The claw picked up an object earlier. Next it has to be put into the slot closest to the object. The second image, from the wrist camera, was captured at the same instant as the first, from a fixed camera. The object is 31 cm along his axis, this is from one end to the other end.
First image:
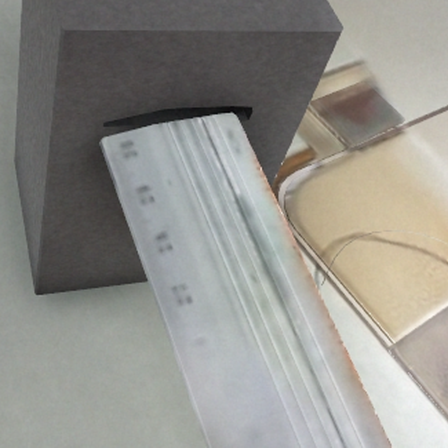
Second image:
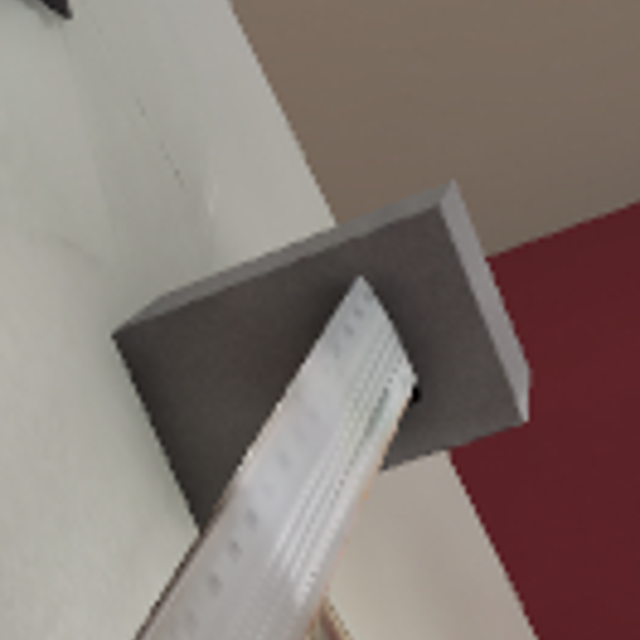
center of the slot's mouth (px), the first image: (181, 115)
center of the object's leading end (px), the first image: (170, 124)
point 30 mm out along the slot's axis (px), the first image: (223, 235)
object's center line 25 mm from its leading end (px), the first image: (215, 233)
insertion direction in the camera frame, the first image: [-0.28, -0.76, 0.59]
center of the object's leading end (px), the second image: (388, 329)
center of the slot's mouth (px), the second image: (390, 341)
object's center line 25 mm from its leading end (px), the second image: (366, 374)
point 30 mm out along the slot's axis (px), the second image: (374, 375)
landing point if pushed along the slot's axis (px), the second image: (390, 325)
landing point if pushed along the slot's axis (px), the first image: (165, 111)
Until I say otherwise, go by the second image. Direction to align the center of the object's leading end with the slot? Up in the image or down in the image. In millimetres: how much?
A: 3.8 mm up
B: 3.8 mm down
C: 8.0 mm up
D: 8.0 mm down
B
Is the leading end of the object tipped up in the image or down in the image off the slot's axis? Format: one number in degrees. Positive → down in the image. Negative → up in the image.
-9
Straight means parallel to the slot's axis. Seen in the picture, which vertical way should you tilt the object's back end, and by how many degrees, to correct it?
Up, 9°
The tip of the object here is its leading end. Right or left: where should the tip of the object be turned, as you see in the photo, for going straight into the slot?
left
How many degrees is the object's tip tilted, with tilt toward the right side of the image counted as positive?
4°
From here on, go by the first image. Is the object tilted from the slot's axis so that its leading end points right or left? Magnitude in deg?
3° left
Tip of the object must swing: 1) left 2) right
2
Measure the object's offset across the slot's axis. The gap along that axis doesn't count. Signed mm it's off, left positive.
2.6 mm
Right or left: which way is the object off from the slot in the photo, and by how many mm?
Left, 2.6 mm
